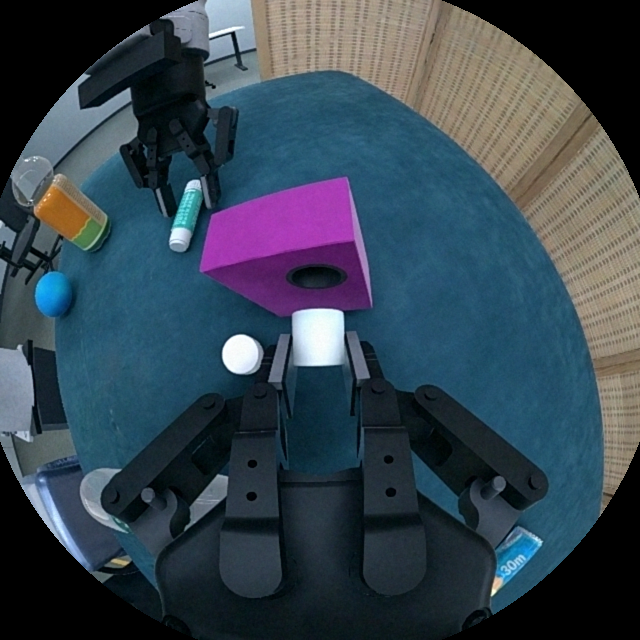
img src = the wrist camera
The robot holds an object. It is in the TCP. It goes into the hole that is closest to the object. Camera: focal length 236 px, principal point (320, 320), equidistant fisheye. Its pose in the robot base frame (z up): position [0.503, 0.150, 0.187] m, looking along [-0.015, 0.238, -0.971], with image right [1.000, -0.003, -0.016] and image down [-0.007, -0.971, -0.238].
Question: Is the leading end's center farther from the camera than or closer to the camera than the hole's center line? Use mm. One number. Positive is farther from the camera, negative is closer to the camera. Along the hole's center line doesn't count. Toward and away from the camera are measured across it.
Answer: 2
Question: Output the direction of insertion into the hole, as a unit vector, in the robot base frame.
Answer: [-0.02, 1.00, 0.00]
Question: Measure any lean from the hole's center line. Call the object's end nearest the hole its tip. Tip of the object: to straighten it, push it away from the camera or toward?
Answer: Away
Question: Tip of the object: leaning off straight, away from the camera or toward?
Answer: Toward
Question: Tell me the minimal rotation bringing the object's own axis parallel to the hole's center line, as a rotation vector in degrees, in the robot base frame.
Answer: [-4, 0, 0]
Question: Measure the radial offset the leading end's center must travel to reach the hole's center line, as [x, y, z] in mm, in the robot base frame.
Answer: [-0.2, 0.0, 1.6]
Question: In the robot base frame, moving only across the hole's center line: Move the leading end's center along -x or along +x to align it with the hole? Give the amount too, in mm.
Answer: 0 mm
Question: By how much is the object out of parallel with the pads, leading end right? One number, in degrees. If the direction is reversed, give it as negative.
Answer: 1
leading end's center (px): (317, 314)
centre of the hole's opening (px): (316, 278)
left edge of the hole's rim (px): (291, 278)
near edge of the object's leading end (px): (317, 308)
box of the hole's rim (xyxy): [291, 266, 341, 287]
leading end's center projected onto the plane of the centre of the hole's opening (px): (317, 279)
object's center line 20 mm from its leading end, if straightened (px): (318, 354)
